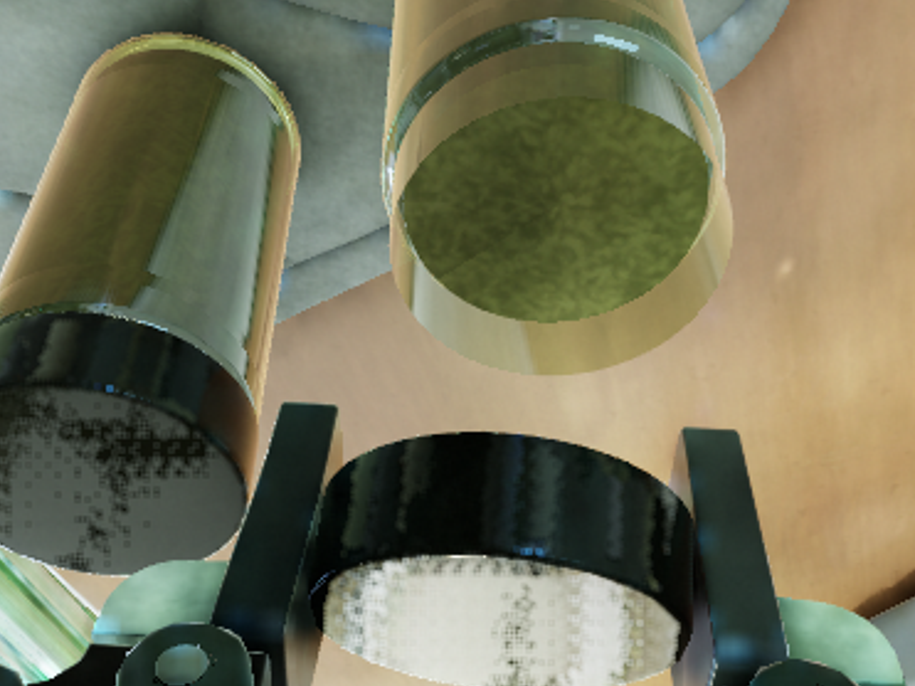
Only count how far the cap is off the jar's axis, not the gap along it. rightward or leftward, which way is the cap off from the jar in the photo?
leftward
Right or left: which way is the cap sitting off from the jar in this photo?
left
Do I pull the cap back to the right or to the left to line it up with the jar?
right
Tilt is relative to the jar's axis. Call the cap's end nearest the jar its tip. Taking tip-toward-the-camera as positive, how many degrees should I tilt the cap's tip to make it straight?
-12 degrees
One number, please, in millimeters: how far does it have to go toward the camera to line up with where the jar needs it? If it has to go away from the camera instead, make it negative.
+23.4 mm
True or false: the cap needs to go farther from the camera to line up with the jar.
False
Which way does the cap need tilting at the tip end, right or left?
Left
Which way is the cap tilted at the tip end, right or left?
Right
